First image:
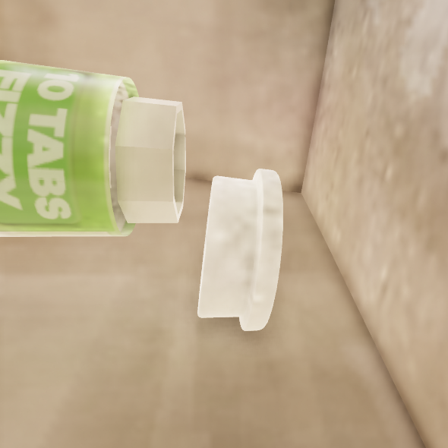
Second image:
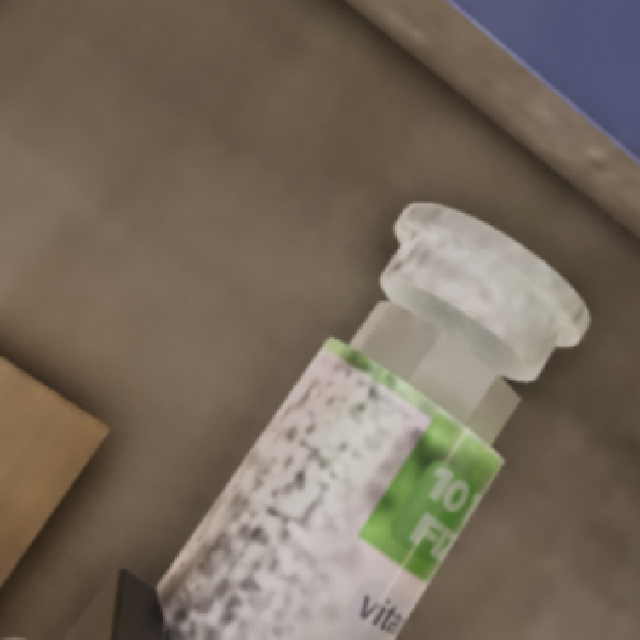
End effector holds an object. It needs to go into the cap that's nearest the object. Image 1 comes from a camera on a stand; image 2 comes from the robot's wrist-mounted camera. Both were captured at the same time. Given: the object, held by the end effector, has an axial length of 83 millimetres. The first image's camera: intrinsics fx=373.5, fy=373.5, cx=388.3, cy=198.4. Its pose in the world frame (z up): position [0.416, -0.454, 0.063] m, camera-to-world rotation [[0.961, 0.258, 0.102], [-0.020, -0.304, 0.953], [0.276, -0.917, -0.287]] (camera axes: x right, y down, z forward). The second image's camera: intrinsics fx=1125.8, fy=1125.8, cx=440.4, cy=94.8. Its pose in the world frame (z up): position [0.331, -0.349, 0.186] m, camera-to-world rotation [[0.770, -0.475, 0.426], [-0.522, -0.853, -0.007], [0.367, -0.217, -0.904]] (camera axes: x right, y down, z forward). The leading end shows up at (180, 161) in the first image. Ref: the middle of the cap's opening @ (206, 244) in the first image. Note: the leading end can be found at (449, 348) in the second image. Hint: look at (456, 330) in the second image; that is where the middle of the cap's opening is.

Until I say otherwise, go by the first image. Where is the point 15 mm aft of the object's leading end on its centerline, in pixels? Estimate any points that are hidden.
(85, 156)
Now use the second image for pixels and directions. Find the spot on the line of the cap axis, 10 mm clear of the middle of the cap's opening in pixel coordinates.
(421, 385)
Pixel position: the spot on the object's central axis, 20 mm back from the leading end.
(365, 473)
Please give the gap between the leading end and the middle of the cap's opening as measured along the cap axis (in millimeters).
6.1
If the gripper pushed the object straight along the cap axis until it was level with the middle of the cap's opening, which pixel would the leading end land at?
(472, 311)
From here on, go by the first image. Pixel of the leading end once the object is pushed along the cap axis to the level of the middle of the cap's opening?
(214, 165)
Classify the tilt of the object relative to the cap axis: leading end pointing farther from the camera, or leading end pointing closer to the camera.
Closer
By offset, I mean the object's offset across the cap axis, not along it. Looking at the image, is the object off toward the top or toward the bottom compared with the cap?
It's off toward the top of the image.
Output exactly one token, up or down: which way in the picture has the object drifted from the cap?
up
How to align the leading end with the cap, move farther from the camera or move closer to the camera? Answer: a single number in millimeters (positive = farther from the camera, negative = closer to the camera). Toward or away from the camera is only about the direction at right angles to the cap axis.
+2.1
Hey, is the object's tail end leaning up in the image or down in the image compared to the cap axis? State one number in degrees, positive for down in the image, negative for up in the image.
+4.2
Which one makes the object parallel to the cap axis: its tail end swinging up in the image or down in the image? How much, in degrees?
4.2 deg up
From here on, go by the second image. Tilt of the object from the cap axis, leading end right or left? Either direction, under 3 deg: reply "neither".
neither
